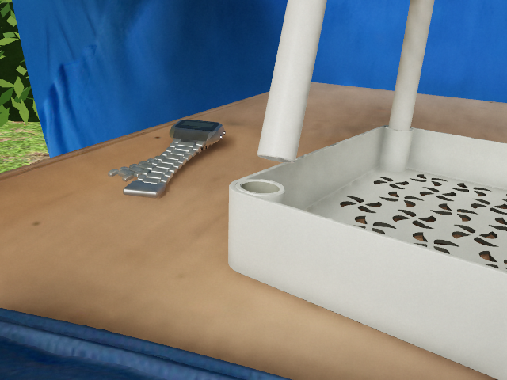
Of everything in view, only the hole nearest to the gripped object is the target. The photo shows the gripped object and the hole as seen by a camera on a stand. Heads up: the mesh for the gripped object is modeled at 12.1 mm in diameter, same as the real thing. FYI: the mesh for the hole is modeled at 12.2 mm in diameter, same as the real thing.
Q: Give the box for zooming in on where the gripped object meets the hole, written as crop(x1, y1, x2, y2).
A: crop(200, 40, 380, 220)
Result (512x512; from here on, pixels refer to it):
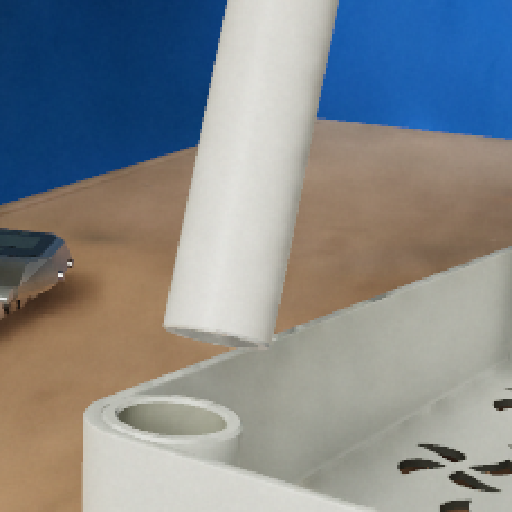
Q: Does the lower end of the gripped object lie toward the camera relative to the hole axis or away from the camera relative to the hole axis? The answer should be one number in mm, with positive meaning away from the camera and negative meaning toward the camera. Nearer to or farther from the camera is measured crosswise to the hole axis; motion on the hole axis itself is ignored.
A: -0.8
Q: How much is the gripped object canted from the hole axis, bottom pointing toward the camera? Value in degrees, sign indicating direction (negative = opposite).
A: +21
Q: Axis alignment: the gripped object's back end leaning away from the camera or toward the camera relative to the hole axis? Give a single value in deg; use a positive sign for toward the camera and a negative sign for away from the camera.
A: -21
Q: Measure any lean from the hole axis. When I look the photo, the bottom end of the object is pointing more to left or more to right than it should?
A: left
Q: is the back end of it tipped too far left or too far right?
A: right
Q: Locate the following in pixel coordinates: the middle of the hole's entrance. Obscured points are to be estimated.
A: [172, 416]
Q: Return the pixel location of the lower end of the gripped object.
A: [216, 338]
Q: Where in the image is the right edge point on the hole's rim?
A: [227, 421]
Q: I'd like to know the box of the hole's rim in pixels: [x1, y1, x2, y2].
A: [118, 399, 226, 435]
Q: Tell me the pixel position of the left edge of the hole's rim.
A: [118, 411]
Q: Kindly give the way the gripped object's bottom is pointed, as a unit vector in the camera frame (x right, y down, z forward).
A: [-0.19, 0.98, -0.04]
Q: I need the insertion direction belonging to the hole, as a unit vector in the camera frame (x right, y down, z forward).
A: [-0.07, 0.94, 0.33]
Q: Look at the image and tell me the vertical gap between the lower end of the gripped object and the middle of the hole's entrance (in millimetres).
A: 9.7 mm
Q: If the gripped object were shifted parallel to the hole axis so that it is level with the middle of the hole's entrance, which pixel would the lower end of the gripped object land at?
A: [209, 422]
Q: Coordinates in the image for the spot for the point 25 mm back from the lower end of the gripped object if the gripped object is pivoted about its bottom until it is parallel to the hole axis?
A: [237, 105]
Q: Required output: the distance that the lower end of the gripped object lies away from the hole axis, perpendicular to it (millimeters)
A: 4.2 mm
